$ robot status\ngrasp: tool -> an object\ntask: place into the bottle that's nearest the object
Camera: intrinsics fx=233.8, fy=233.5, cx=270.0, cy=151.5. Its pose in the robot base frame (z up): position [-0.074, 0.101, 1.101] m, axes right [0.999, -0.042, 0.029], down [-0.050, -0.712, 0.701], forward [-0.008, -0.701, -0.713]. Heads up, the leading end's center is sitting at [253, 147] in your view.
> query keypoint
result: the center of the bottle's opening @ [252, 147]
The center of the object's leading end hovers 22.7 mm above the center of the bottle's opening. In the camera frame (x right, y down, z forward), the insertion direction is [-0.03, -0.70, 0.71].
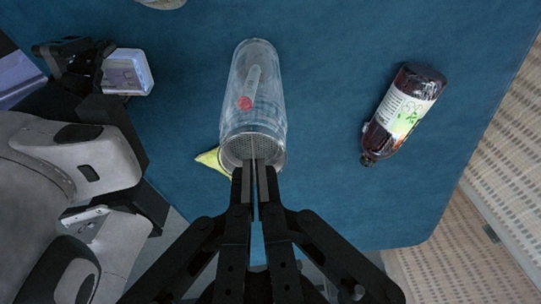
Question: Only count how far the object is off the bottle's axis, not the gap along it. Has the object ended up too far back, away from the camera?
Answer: No
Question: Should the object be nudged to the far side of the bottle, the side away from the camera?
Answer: Yes
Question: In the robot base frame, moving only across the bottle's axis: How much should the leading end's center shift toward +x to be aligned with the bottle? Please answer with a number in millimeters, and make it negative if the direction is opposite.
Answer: -3
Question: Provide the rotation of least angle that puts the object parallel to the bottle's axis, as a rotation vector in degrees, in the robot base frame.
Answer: [1, 1, 0]
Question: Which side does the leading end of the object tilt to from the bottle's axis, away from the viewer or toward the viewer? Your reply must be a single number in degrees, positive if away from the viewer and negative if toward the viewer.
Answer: +1
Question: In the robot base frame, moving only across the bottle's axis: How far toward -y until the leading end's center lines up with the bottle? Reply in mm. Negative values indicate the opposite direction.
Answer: +22
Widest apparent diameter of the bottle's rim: 60 px
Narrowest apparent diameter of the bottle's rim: 43 px
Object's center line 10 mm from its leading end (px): [252, 156]
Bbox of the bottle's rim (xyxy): [222, 124, 282, 167]
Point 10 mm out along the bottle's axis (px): [252, 155]
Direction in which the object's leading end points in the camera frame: [-0.02, -0.69, 0.72]
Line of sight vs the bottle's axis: 44°
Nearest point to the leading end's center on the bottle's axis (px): [252, 166]
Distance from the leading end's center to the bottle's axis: 22 mm
